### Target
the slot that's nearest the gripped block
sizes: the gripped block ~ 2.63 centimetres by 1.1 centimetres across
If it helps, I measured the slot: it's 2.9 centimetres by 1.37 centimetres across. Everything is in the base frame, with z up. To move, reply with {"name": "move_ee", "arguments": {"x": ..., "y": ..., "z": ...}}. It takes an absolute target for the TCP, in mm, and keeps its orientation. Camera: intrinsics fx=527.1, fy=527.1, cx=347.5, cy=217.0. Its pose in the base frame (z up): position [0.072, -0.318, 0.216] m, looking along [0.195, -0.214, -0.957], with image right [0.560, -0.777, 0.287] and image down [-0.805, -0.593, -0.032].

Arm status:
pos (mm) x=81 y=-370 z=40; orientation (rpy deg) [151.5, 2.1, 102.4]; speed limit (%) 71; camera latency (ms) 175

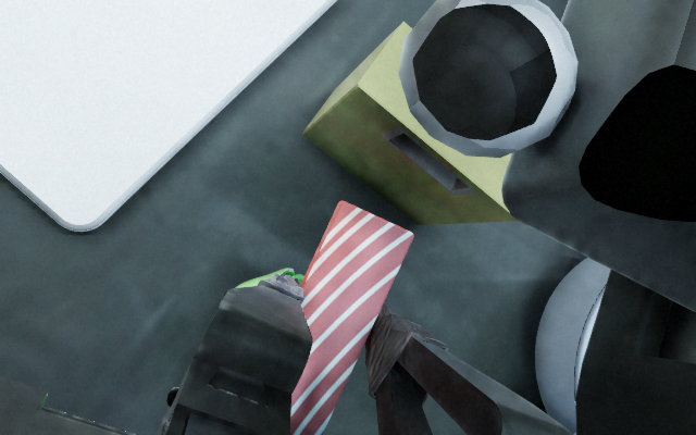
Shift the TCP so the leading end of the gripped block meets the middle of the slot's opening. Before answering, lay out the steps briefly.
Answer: Now at x=81 y=-370 z=40
Move by x=25 y=-4 z=1
x: 81 + 25 = 106
y: -370 - 4 = -374
z: 40 + 1 = 41
Answer: {"name": "move_ee", "arguments": {"x": 106, "y": -374, "z": 41}}
